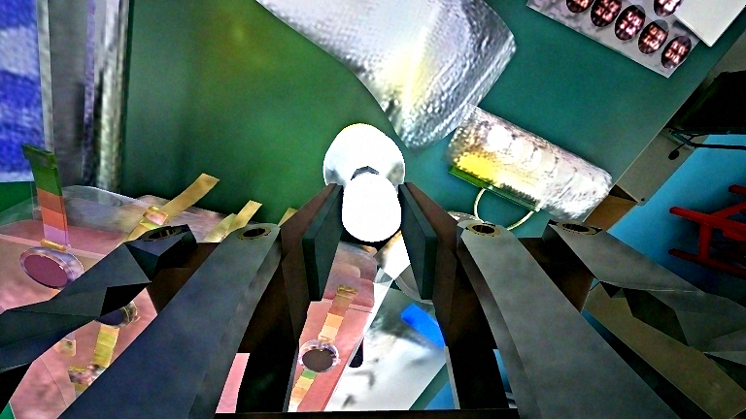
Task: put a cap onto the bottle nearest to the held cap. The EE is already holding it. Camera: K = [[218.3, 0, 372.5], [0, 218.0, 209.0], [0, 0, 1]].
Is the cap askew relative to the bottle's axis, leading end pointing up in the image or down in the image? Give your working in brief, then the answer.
Leading end at (369, 198)
10 mm back along its center line: (370, 208)
If it were straight, that would be at (370, 204)
The difference has a component of 4.2 px down in the image
At about 1.94 px/mm, that's 4.2 / 1.94 = 2.2 mm
Its tail end leans asin(2.2 / 10) = 13° that way, so its leading end points up in the image
Answer: up
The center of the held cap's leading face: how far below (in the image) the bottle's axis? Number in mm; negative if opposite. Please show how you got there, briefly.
Leading end at (369, 198), bottle at (366, 186)
Gap along the axis ≈ 36.3 mm
Pushed straight on, it lands at (369, 182)
Its miss has a component of 3.9 px up in the image
Scale that way ≈ 1.43 px/mm
Offset = 3.9 / 1.43 = 2.7 mm
Answer: -2.7
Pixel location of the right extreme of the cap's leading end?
(396, 198)
